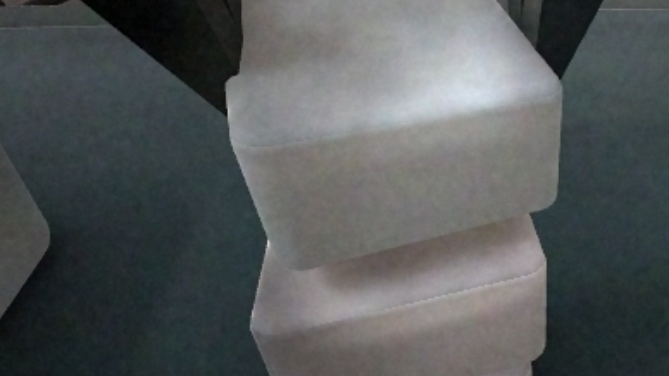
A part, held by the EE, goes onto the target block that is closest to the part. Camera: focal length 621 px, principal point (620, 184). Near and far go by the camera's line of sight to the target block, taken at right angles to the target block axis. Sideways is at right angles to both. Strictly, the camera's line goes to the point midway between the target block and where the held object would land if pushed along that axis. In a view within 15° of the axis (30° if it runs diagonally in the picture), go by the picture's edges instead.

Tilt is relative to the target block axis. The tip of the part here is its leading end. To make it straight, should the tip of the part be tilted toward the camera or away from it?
The tip should be tilted 6° toward the camera.
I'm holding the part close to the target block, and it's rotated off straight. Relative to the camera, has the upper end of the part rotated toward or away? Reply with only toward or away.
toward
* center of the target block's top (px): (401, 215)
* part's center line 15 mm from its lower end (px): (389, 77)
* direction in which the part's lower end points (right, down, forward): [-0.10, 0.74, 0.66]
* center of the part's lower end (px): (402, 156)
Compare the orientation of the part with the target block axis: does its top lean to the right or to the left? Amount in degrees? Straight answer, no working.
1 degree left
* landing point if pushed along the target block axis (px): (408, 194)
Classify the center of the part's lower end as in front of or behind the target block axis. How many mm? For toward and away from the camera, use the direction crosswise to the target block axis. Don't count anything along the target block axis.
5.4 mm behind
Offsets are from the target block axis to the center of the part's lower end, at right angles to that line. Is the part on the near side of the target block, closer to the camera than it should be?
No
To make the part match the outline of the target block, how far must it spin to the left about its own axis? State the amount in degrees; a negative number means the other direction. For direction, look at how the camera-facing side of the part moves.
6
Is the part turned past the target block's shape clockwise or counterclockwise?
counterclockwise
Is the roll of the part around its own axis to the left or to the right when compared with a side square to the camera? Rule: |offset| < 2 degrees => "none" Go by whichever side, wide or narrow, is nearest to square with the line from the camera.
right
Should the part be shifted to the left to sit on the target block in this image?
Yes
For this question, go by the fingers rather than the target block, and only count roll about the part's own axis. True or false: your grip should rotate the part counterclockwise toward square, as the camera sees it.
False
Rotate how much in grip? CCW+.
-6°
